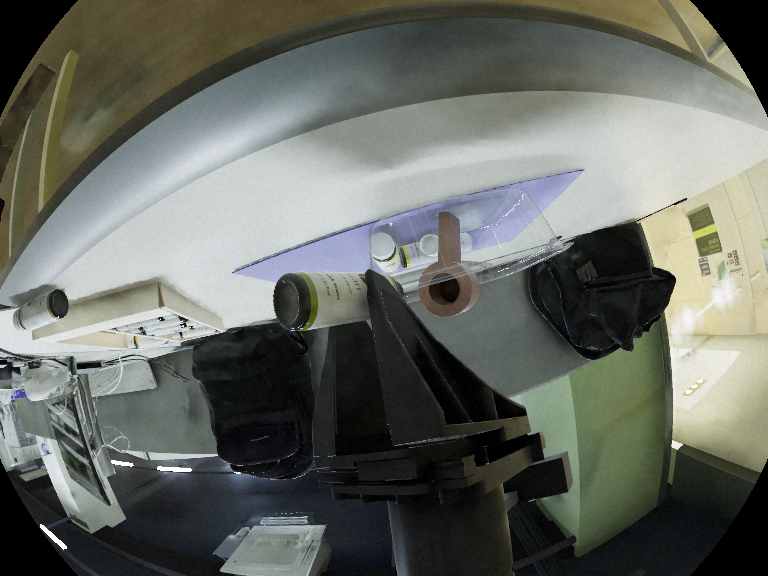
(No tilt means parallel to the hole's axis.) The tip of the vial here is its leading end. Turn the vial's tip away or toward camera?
away
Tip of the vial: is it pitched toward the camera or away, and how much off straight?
Toward, 7.4°
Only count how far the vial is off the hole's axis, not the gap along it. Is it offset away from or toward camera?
Away
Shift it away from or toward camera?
Toward
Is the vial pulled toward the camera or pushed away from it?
pushed
